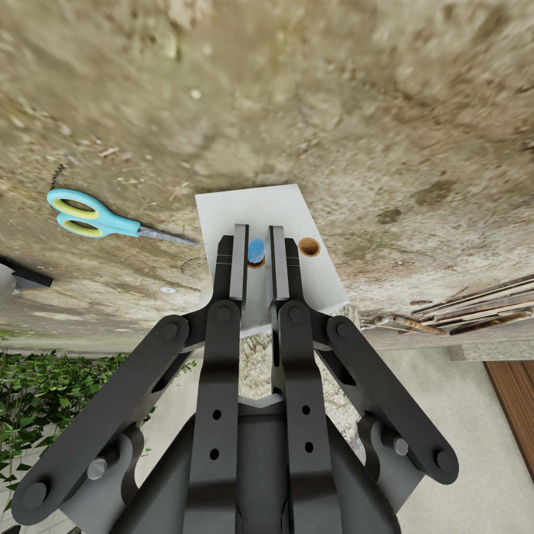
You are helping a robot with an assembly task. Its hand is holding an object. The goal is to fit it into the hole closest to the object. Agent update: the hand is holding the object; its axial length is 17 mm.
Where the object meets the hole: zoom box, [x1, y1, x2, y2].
[210, 200, 310, 300]
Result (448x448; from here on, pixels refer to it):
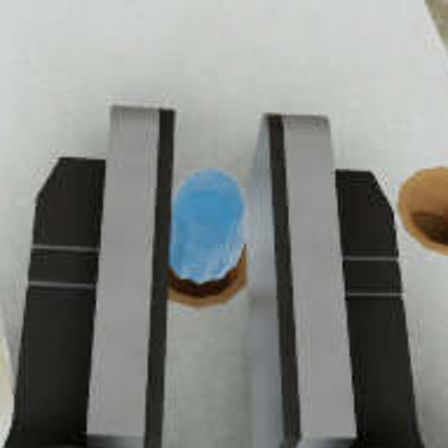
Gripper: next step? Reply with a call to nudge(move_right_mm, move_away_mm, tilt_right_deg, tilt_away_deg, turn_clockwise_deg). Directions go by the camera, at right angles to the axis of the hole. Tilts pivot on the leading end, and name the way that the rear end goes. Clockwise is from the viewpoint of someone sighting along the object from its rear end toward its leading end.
nudge(0.0, -0.6, -1, 10, 0)
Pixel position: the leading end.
(200, 243)
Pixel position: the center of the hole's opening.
(197, 257)
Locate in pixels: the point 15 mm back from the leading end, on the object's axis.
(209, 203)
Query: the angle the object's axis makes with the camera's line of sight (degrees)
19°
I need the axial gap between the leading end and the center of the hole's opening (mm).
2.9 mm
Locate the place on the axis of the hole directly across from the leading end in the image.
(199, 247)
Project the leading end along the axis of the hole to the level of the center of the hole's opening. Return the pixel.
(198, 253)
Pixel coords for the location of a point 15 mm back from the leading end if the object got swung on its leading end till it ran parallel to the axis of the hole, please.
(210, 184)
